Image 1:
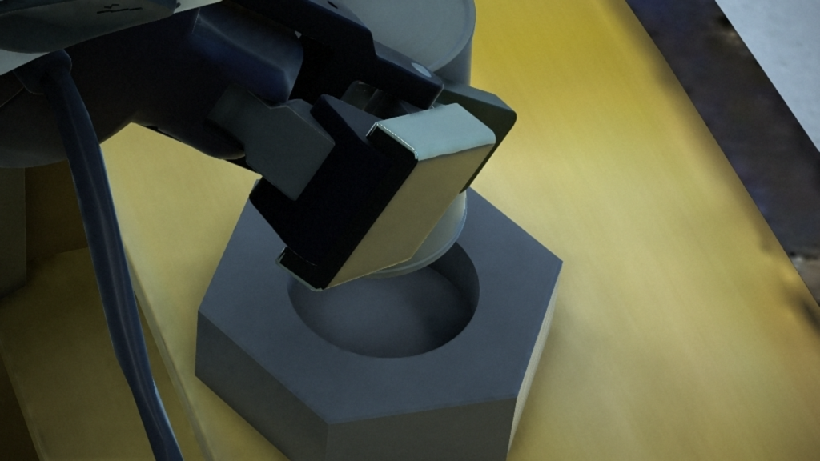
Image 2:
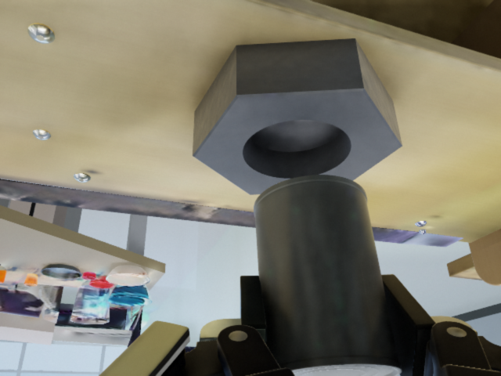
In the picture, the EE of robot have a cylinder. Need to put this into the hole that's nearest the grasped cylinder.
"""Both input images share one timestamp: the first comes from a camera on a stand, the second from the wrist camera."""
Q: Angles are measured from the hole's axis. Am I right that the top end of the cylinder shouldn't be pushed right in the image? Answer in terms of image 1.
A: No
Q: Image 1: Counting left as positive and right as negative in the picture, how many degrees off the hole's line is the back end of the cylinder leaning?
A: 4°
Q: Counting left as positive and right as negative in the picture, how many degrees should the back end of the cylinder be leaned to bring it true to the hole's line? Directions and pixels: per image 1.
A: -4°
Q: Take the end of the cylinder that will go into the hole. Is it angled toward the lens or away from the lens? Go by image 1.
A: Away from the lens
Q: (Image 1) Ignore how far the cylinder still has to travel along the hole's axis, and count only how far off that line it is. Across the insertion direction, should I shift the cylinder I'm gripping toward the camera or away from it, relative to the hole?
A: I should shift it away from the camera.
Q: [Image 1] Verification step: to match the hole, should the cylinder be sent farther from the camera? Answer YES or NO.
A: YES
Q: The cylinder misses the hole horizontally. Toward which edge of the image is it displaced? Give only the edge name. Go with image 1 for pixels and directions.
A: left
